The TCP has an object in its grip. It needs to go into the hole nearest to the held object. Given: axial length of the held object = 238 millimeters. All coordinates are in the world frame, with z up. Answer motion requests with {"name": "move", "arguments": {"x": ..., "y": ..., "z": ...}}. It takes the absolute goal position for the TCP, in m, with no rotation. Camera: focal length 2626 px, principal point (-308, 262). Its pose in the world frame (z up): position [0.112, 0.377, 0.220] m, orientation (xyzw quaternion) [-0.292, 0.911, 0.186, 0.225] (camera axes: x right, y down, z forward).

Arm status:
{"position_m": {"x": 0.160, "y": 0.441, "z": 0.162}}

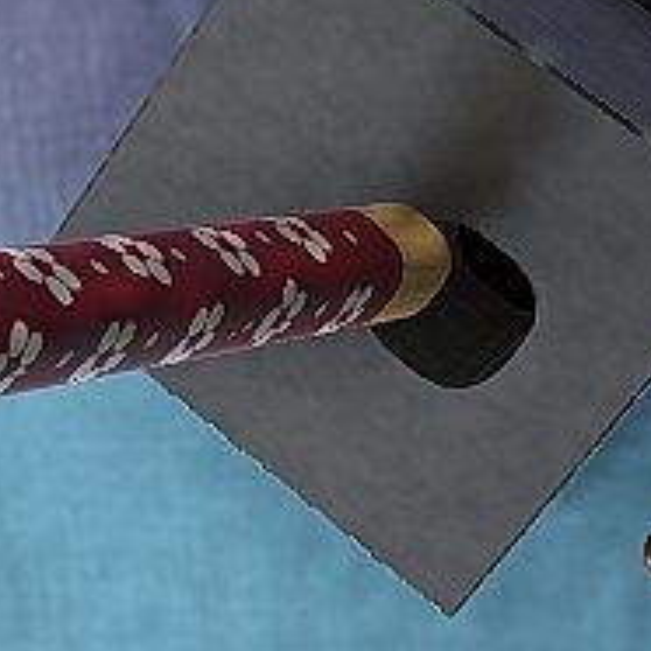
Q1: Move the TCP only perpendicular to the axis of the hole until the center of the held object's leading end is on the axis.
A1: {"name": "move", "arguments": {"x": 0.156, "y": 0.443, "z": 0.162}}
